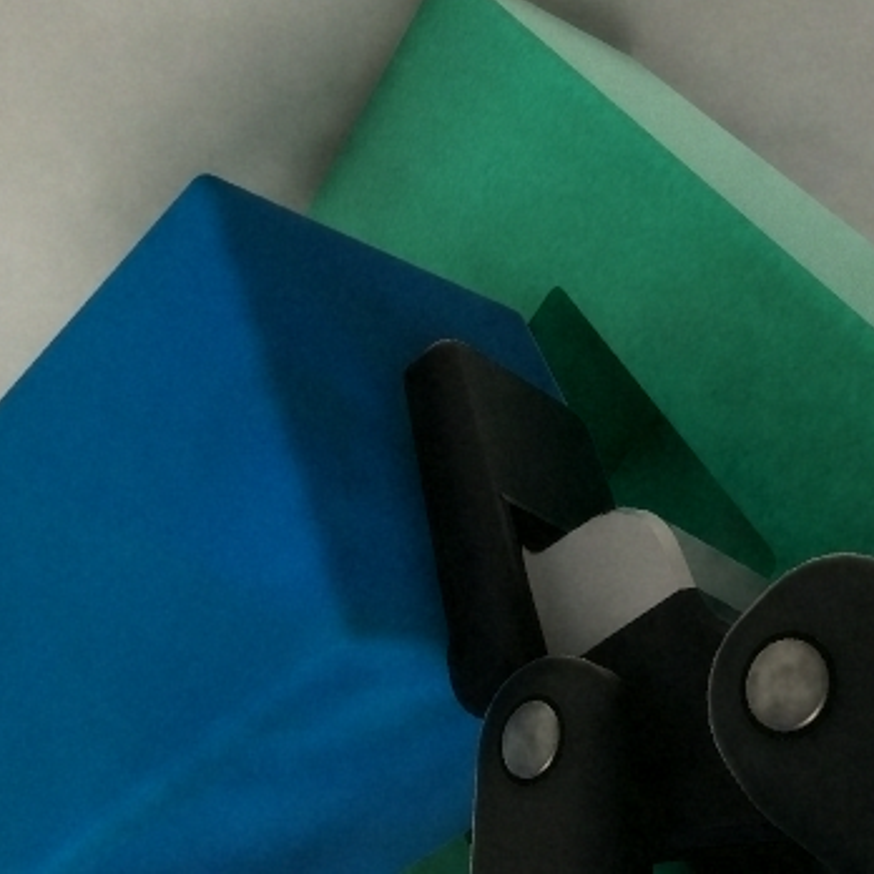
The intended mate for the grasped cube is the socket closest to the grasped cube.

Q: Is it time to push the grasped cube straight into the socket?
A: No. Swing the grasped cube's tail end 13 degrees further from the camera, pivoting on its leading end. Turn it 13 degrees anticlockwise, as seen from its tail end. Move the grasped cube 4.6 mm toward the top of the picture and 2.6 mm nearer to the camera. Then push it straight in.
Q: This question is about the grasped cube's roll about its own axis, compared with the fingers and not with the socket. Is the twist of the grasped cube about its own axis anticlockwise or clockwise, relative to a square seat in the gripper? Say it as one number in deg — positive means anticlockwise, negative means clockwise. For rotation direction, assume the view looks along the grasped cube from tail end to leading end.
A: -1
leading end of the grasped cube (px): [451, 592]
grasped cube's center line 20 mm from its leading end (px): [329, 571]
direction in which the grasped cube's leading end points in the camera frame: [0.70, 0.26, 0.67]
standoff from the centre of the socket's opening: 8.4 mm
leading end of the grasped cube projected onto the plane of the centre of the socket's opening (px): [506, 604]
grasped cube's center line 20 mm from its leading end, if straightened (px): [305, 561]
